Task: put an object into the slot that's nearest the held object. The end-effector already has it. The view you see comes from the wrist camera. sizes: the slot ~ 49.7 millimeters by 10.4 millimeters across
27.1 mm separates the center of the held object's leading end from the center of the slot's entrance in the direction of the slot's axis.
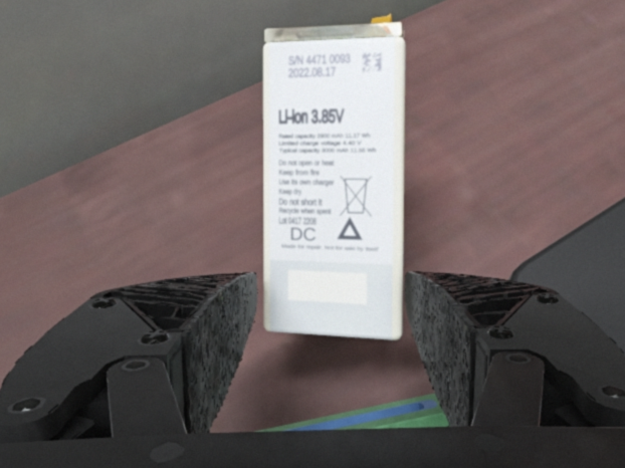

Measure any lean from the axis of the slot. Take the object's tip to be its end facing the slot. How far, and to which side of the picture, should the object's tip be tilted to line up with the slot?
10° to the right
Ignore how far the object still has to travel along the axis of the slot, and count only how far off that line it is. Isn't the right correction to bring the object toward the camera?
No
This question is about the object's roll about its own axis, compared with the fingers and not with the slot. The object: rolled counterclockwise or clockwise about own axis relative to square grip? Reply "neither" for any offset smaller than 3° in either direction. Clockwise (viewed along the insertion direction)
Clockwise
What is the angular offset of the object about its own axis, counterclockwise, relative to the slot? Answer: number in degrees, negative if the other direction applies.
-17
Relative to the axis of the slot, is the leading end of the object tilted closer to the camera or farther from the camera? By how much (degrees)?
12° farther
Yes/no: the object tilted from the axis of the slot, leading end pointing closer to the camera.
No
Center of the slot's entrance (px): x=345, y=421
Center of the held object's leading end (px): x=331, y=335
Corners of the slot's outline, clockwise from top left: x=268, y=434, x=420, y=401, x=426, y=408, x=264, y=443
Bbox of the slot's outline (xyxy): [264, 401, 426, 443]
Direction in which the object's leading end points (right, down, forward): [-0.01, 1.00, 0.05]
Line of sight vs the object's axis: 74°
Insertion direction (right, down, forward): [0.19, 0.97, -0.14]
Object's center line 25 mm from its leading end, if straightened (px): x=317, y=255
